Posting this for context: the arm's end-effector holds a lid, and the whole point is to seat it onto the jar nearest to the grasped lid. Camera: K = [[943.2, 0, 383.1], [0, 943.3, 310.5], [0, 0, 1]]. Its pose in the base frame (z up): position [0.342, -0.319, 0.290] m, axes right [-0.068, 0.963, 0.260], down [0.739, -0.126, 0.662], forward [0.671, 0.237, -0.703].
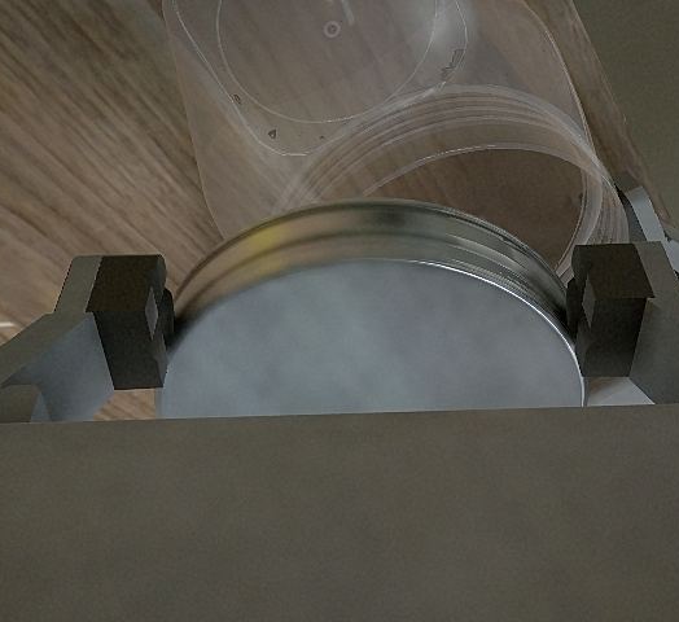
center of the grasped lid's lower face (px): (371, 361)
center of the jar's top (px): (462, 296)
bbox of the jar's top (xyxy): [286, 142, 630, 418]
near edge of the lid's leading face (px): (298, 204)
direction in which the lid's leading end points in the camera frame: [-0.02, -0.69, 0.72]
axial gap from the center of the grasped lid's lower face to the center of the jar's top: 11 mm
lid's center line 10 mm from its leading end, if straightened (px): (384, 397)
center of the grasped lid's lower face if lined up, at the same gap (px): (479, 329)
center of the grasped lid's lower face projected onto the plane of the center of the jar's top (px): (358, 326)

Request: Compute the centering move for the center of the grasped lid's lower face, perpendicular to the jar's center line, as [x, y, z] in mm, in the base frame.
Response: [-4.8, 22.6, 0.0]

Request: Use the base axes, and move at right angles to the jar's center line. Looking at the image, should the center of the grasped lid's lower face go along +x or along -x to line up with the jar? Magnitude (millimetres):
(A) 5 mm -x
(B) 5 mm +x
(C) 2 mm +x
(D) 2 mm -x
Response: A

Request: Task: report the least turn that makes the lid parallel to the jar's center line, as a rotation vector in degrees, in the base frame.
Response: [-14, -2, 0]

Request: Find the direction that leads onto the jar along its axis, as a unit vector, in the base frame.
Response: [0.00, 0.00, -1.00]

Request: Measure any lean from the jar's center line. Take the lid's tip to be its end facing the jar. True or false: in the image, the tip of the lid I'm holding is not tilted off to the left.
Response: True

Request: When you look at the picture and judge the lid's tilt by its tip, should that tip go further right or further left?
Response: The tip should go further left.

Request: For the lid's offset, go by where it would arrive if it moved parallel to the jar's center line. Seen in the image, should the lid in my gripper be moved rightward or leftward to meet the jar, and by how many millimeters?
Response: Rightward, 23 mm
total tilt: 14 degrees
